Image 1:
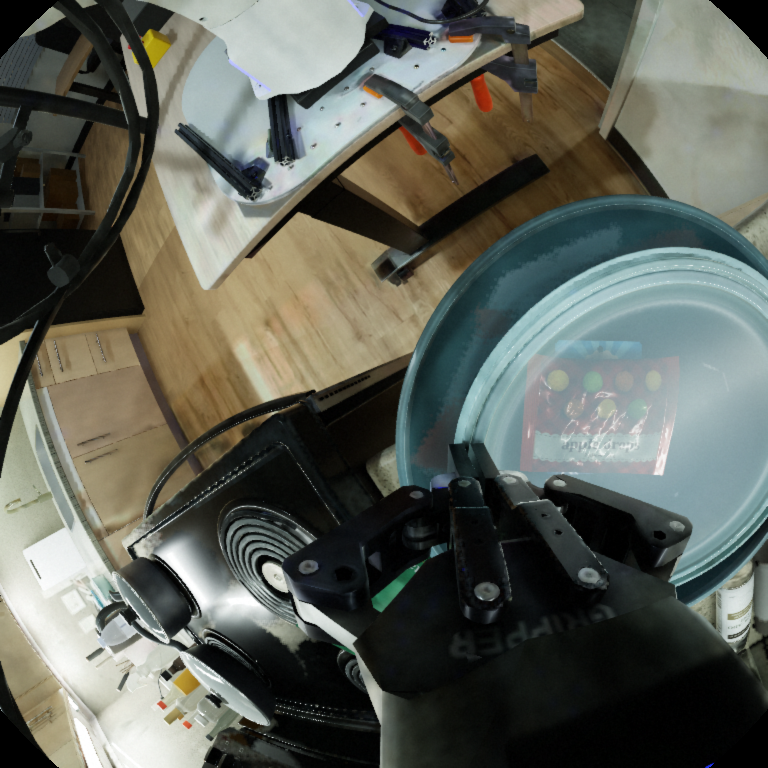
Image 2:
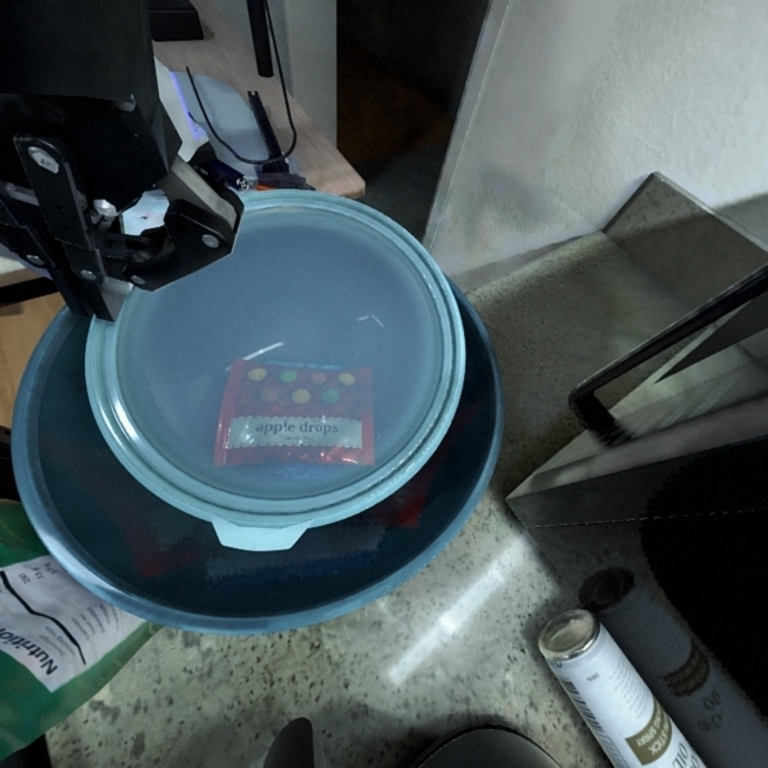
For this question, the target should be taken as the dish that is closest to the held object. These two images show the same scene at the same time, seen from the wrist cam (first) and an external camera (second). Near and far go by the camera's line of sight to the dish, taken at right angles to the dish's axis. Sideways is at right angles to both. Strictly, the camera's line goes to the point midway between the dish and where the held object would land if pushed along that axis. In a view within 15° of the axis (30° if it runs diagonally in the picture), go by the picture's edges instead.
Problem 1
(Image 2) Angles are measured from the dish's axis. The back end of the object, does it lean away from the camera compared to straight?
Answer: No
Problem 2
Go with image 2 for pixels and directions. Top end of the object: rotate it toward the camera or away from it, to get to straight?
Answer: Away
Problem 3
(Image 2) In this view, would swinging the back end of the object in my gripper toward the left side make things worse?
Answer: Yes
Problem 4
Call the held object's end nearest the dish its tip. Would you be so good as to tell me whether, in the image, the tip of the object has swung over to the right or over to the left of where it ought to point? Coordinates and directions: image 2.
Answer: It has swung 3° over to the right.
